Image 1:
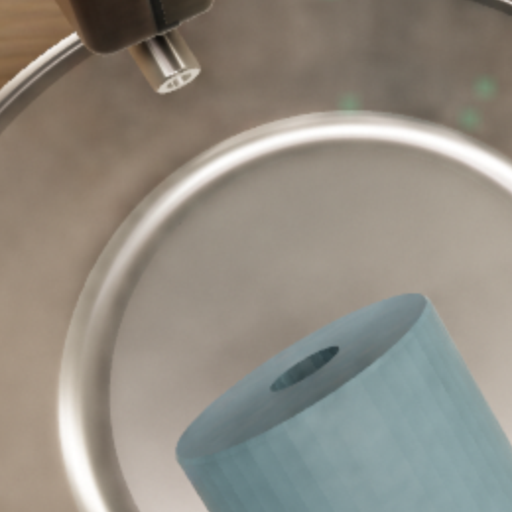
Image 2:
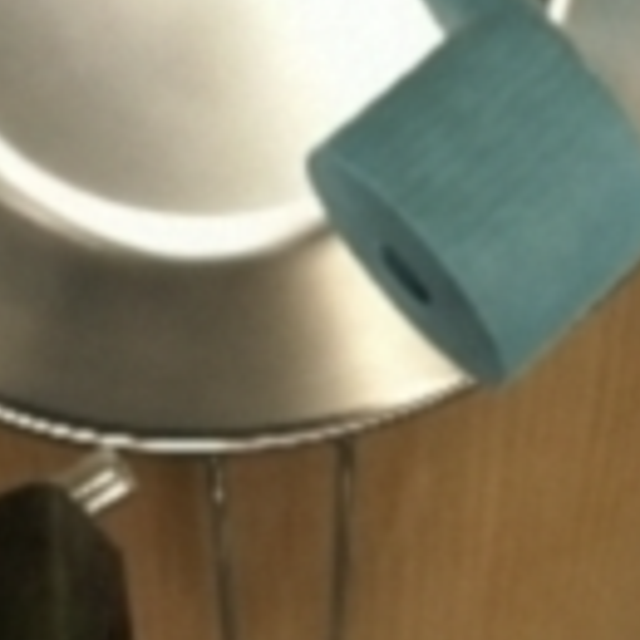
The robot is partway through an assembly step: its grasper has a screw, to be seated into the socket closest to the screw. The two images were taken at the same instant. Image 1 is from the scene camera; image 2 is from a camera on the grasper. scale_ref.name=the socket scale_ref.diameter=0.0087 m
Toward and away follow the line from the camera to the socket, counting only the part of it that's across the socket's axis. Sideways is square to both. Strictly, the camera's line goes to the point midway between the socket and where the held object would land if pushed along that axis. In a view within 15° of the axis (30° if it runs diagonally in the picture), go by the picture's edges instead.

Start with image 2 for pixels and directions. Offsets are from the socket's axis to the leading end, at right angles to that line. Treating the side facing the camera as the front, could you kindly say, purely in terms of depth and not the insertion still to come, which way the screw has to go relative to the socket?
Toward the back
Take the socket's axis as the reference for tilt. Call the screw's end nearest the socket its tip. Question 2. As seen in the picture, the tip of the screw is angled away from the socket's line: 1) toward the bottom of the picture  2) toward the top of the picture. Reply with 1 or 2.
1
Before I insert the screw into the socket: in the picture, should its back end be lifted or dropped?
Dropped
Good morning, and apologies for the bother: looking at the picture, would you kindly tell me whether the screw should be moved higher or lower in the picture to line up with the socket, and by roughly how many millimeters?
Lower, by 3 mm
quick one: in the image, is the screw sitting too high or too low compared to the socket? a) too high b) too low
a
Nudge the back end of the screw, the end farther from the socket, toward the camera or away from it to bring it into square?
Toward the camera
